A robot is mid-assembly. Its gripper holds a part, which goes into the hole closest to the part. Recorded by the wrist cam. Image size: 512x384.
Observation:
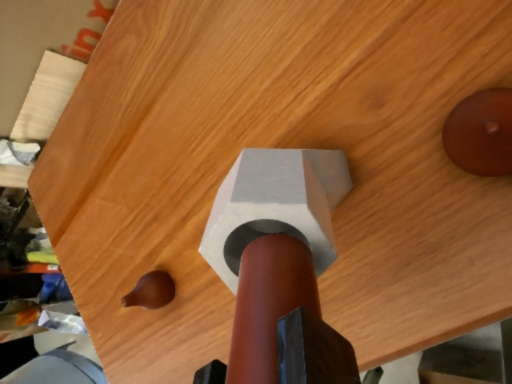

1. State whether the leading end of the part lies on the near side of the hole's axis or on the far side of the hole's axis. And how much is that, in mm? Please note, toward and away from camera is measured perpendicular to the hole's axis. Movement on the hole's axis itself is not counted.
2.5 mm to the far side
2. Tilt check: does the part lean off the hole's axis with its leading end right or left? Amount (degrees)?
1.3° left
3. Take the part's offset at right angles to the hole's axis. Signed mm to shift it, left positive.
3.8 mm
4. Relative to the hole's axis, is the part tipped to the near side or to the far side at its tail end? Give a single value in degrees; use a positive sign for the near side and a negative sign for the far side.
+0.1
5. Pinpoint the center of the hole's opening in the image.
(267, 255)
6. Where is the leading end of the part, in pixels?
(277, 262)
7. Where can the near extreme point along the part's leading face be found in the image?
(278, 233)
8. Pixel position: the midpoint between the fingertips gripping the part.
(271, 355)
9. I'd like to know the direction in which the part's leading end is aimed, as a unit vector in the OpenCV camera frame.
[0.05, -0.51, 0.86]
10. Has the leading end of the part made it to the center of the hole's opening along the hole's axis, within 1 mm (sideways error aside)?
yes
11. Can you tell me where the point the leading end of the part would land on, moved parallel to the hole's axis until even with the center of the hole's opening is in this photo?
(277, 260)
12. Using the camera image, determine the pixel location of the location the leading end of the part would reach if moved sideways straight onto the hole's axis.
(267, 256)
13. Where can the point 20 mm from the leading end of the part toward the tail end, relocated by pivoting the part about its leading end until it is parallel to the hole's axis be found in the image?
(276, 305)
